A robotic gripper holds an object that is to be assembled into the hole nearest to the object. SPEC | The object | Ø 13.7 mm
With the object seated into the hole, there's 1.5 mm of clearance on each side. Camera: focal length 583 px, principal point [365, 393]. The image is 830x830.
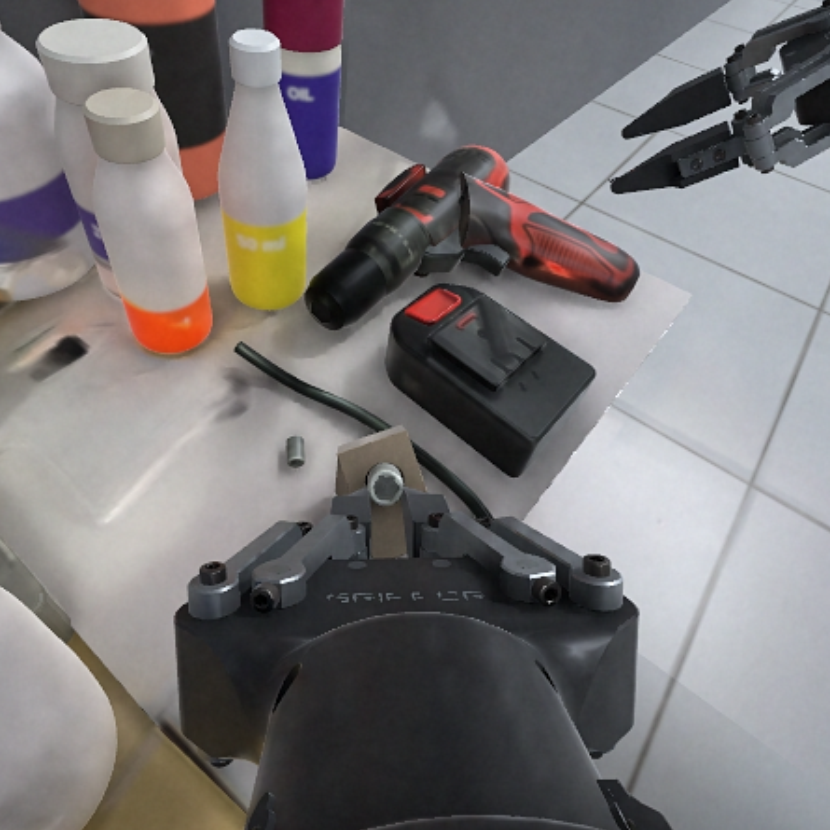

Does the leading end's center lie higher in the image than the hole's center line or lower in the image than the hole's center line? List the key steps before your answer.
Leading end at [384, 479], hole at [385, 482]
Gap along the axis ≈ 0.8 mm
Pushed straight in, it lands at [384, 478]
Its miss has a component of 3.7 px toward the top of the picture
Scale that way ≈ 2.41 px/mm
Offset = 3.7 / 2.41 = 1.5 mm
Final answer: higher

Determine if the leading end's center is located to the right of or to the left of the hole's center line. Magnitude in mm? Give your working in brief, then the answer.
Leading end at [384, 479], hole at [385, 482]
Gap along the axis ≈ 0.8 mm
Pushed straight in, it lands at [384, 478]
Its miss has a component of 0.7 px left
Scale that way ≈ 2.42 px/mm
Offset = 0.7 / 2.42 = 0.3 mm
Final answer: 0.3 mm left

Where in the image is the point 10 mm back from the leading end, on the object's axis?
[385, 484]

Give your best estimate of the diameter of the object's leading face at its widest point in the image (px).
34

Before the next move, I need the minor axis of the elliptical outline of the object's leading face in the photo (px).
33

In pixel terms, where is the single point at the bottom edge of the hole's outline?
[385, 502]

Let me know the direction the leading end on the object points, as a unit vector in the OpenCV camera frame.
[0.01, -0.06, 1.00]

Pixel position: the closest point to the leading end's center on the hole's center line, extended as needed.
[385, 482]

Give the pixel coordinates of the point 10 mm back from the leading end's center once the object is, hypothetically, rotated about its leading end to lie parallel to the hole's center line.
[385, 483]
